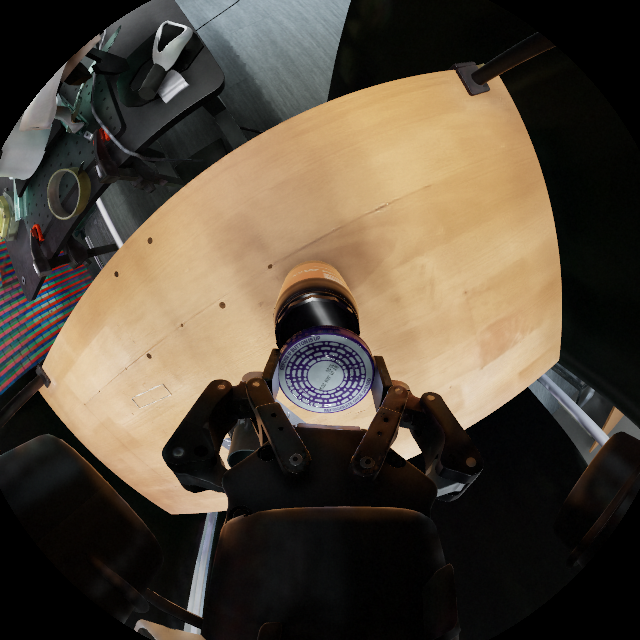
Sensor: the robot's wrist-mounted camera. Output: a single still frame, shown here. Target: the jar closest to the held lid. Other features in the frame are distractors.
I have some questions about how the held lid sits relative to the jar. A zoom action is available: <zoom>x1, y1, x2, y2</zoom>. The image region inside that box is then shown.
<zoom>270, 230, 470, 430</zoom>
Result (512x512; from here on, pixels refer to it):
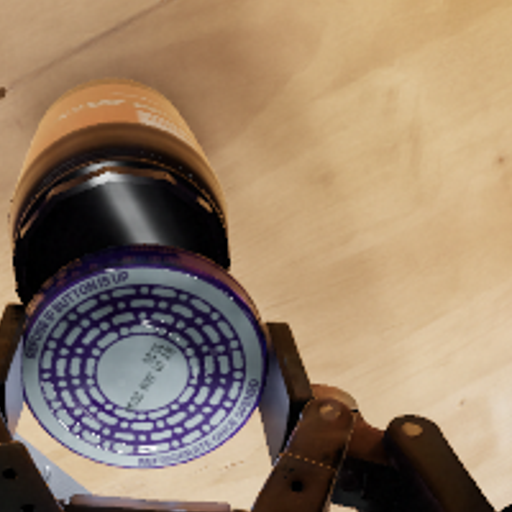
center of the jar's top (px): (123, 277)
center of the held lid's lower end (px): (142, 357)
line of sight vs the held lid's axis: 32°
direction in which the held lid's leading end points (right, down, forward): [0.01, -0.36, 0.93]
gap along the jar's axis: 12 mm
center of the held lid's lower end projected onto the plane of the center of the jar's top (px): (139, 333)
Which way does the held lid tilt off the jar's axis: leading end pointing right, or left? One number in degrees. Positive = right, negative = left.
+4
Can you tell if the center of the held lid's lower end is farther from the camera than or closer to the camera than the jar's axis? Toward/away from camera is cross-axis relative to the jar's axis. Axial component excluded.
farther
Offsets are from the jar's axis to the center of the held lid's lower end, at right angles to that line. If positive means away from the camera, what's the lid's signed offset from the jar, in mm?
+19 mm
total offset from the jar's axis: 19 mm
